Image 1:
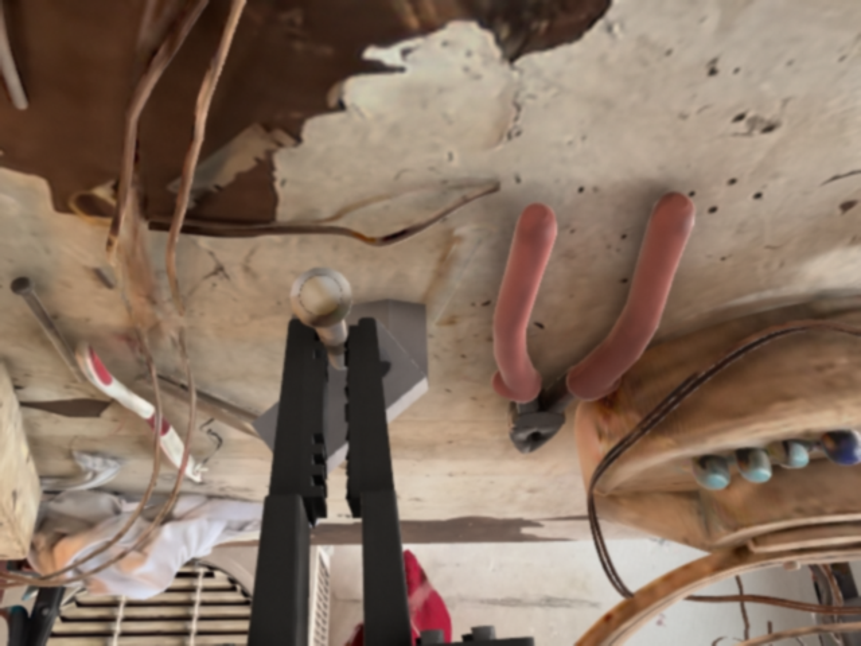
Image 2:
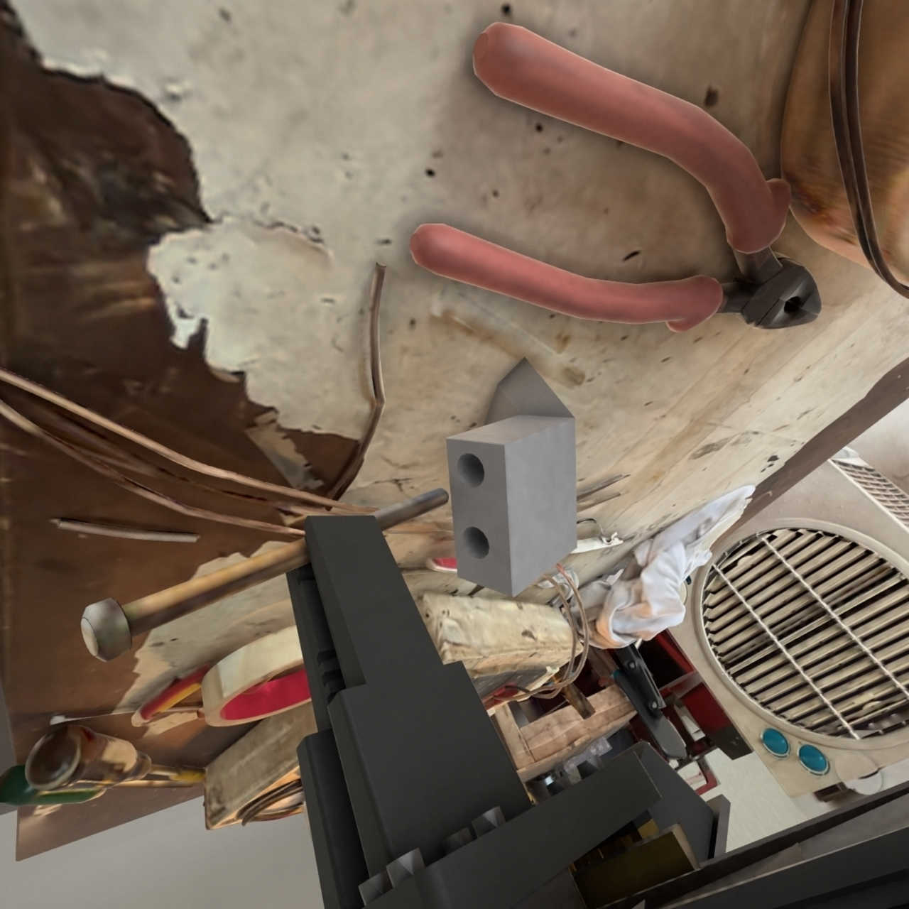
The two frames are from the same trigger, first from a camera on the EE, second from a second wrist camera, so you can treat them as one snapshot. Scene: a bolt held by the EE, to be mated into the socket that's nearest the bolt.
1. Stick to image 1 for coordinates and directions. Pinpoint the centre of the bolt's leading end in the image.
(341,360)
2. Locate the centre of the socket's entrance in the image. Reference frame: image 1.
(372,362)
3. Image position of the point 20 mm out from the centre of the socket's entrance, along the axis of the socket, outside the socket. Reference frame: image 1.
(365,352)
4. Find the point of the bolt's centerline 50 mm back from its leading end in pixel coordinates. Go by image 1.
(333,334)
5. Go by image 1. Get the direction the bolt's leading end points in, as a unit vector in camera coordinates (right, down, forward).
[-0.10, 0.16, 0.98]
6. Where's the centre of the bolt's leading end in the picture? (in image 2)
(443,495)
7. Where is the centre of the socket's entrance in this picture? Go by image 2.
(470,470)
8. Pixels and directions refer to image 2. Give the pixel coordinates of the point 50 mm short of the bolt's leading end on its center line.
(304,551)
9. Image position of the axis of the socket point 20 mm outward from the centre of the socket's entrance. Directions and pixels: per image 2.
(424,489)
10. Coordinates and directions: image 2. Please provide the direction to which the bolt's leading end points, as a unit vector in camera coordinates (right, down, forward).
[0.59, -0.17, 0.79]
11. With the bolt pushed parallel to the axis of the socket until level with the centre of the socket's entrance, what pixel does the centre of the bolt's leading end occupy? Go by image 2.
(459,488)
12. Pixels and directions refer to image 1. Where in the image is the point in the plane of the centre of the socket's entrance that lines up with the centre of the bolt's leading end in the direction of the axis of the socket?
(345,364)
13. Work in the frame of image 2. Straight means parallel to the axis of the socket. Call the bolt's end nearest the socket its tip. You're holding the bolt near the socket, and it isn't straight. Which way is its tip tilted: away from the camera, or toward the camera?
away
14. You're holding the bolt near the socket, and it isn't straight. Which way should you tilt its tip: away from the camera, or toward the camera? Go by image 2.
toward
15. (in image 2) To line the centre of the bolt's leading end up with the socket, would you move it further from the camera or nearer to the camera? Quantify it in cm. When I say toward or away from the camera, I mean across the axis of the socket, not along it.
nearer, 0.7 cm
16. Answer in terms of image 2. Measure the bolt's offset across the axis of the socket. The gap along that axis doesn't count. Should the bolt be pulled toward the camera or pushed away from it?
pulled
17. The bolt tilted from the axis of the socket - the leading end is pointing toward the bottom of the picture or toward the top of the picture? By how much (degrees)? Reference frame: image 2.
down, 1 deg
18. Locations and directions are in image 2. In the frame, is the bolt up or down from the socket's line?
It's down from the line in the frame.
